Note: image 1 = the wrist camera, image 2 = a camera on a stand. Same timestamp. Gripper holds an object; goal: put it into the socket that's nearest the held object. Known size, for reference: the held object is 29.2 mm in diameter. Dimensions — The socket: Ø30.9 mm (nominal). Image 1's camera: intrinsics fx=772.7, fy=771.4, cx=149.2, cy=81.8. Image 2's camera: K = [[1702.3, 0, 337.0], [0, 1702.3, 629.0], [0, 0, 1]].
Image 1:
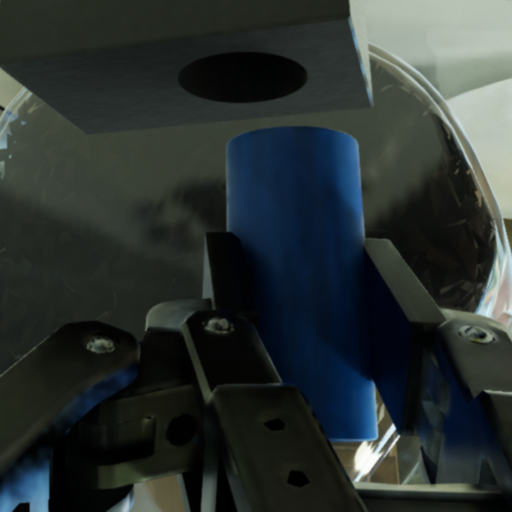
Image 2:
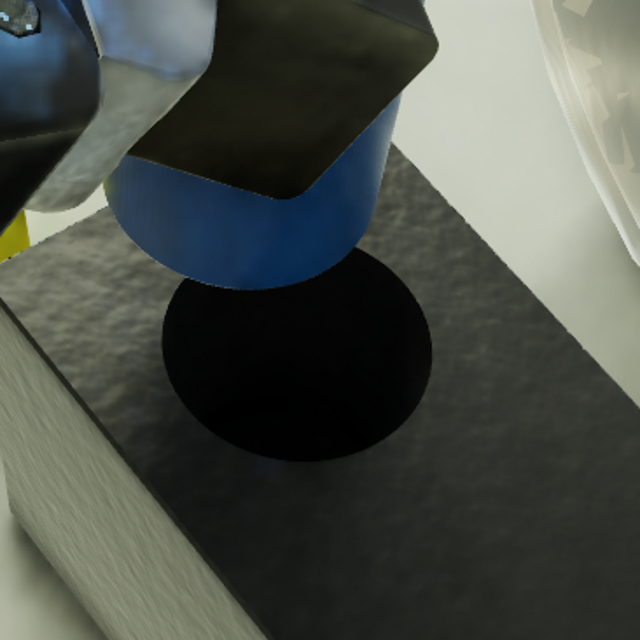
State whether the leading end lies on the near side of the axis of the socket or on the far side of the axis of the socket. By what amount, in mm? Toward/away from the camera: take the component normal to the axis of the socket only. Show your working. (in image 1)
Image 1: leading end at [291, 144], socket at [242, 79]
Image 2: leading end at [239, 178], socket at [298, 343]
Let g be the gap along the axis, d the offset away from image 1's camera, and s the offset to the right in image 1
s ≈ 10.7 mm
In image 1 it looks 15.0 mm out along the axis: 0.92 g + 0.39 d - 0.01 s = 15.0
In image 2 it looks -8.6 mm across the axis (right is positive): 0.84 d - 0.54 s = -8.6
Solving: g = 17.8 mm, d = -3.4 mm
Final answer: near side, 3.4 mm
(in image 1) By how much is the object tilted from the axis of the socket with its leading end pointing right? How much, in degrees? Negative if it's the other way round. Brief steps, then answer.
Leading end at [291, 144]
30 mm back along its center line: [296, 281]
If it were straight, that would be at [297, 281]
The difference has a component of 1.3 px left
At about 4.84 px/mm, that's 1.3 / 4.84 = 0.3 mm
Its tail end leans asin(0.3 / 30) = 1° that way, so its leading end points right
Final answer: 1
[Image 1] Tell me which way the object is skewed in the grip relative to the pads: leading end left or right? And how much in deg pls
0°
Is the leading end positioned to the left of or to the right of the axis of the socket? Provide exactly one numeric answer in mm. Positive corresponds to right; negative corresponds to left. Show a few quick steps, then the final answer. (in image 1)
Leading end at [291, 144], socket at [242, 79]
Gap along the axis ≈ 17.9 mm
Pushed straight in, it lands at [287, 72]
Its miss has a component of 45.8 px right
Scale that way ≈ 4.27 px/mm
Offset = 45.8 / 4.27 = 10.7 mm
Final answer: 10.7
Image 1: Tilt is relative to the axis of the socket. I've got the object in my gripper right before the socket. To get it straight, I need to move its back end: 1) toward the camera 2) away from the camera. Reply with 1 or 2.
1
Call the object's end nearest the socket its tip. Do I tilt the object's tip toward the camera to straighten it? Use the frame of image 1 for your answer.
No.
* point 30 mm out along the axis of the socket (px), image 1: [244, 202]
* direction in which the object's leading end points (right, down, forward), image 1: [0.03, -0.93, 0.36]
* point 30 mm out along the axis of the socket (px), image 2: [323, 168]
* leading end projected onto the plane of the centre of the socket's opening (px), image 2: [231, 280]
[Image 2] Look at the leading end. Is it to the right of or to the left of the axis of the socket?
left
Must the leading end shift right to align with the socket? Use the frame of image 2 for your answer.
yes
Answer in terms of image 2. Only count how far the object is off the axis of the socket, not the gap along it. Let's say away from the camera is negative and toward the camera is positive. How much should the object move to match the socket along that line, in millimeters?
+7.5 mm
